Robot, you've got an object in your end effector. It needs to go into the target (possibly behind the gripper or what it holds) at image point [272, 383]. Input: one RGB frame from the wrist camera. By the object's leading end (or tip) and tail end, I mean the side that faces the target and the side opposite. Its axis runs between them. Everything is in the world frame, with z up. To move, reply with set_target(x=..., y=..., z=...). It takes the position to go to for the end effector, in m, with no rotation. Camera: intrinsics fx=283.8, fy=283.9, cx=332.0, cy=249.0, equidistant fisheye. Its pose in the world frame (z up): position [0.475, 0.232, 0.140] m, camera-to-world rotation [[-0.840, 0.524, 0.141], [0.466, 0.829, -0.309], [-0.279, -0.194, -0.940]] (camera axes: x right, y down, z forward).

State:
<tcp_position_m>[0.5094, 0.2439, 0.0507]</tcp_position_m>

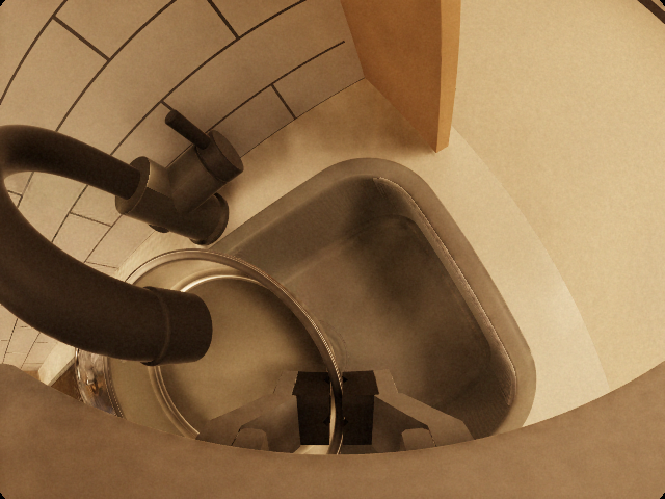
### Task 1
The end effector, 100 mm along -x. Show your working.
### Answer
Now at [0.5094, 0.2439, 0.0507]
Move by [-0.1000, 0.0000, 0.0000]
x: 0.5094 - 0.1000 = 0.4094
y: 0.2439 + 0.0000 = 0.2439
z: 0.0507 + 0.0000 = 0.0507
=> set_target(x=0.4094, y=0.2439, z=0.0507)

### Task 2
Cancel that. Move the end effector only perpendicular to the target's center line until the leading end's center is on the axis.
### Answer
set_target(x=0.5177, y=0.2544, z=0.0507)
